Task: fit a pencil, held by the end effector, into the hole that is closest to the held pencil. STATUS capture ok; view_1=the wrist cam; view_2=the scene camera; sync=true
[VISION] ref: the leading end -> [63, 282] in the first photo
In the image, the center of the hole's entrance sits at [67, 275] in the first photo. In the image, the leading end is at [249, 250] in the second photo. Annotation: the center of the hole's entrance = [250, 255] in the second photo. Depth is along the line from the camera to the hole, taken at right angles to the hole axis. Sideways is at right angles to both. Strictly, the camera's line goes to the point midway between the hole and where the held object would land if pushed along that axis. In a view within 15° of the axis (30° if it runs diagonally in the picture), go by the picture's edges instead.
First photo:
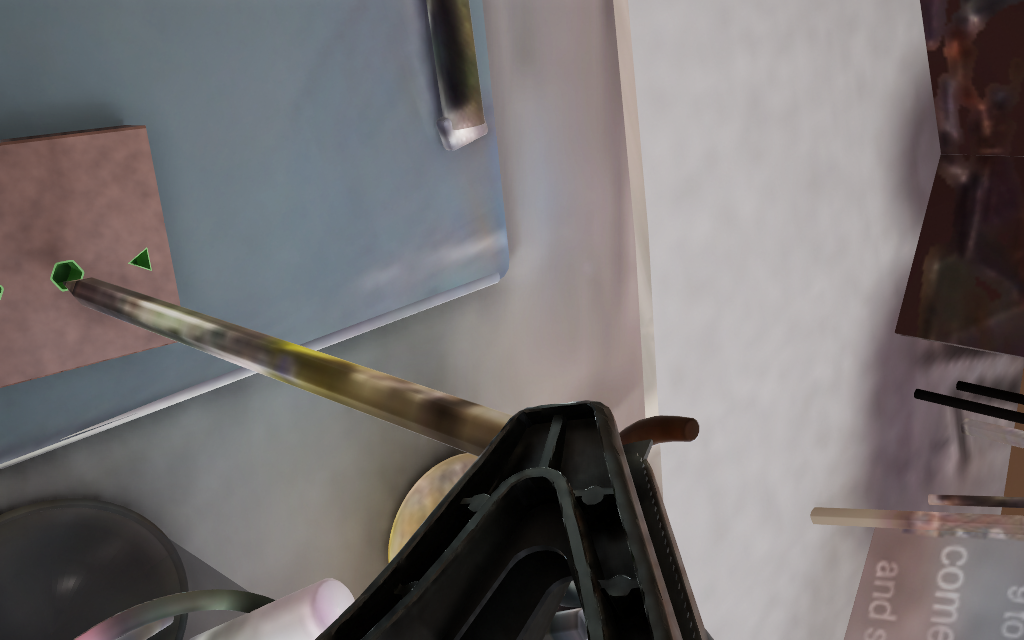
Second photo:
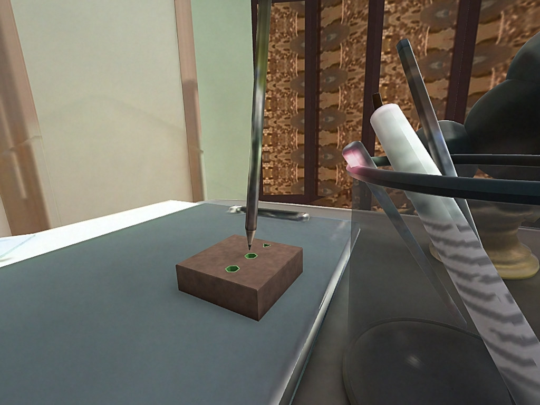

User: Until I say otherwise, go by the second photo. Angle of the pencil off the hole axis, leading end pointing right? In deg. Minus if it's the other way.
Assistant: -6
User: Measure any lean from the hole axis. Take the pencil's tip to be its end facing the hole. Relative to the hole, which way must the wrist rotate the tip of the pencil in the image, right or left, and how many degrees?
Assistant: Right, 6 degrees
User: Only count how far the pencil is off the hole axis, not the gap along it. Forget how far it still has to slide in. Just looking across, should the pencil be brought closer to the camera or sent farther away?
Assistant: farther away
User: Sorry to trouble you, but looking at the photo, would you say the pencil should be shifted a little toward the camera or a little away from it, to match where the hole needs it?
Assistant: away
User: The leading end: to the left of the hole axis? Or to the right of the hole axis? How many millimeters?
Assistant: left, 0.8 mm
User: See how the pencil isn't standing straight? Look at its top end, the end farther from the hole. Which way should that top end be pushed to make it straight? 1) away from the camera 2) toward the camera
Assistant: 2
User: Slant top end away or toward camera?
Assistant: toward
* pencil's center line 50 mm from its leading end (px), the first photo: [153, 314]
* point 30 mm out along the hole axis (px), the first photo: [100, 291]
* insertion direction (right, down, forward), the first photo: [-0.63, -0.16, 0.76]
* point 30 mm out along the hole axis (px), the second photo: [248, 212]
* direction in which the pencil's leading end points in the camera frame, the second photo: [-0.07, 0.99, 0.14]
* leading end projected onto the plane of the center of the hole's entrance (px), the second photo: [249, 257]
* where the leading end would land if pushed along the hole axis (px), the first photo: [58, 280]
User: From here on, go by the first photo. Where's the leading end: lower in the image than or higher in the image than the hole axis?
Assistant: lower
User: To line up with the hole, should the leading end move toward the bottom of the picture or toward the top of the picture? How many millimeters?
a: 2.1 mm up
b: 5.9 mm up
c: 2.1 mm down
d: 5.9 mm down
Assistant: a
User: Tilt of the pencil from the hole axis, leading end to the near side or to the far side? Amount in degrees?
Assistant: near side, 7°
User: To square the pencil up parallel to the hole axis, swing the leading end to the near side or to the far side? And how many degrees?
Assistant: far side, 7°
